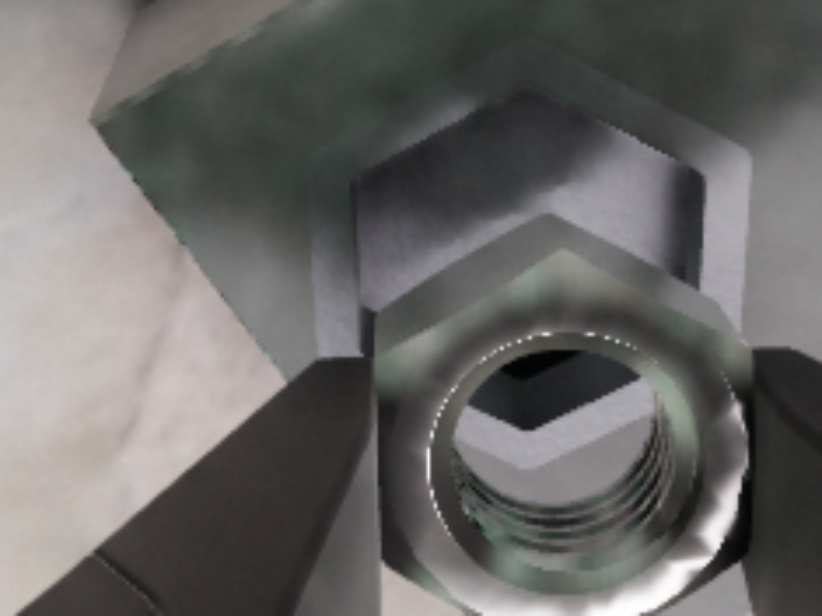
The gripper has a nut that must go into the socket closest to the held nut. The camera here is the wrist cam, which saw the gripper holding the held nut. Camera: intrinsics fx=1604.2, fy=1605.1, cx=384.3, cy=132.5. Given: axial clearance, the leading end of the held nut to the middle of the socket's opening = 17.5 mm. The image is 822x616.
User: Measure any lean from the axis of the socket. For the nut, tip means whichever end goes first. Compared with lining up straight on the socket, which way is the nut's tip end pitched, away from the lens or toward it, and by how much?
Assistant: Away from the lens, 15°

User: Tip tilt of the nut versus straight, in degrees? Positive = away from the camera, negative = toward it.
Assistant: +15°

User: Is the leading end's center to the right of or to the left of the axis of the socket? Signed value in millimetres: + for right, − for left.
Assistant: 0.3

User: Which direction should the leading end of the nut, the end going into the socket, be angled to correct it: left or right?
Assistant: right

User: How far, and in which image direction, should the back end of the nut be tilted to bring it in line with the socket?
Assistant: 3° to the left
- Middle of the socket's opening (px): (527, 267)
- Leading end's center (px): (547, 396)
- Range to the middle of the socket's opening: 12.9 cm
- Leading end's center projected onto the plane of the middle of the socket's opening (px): (531, 269)
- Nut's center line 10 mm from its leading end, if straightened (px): (558, 487)
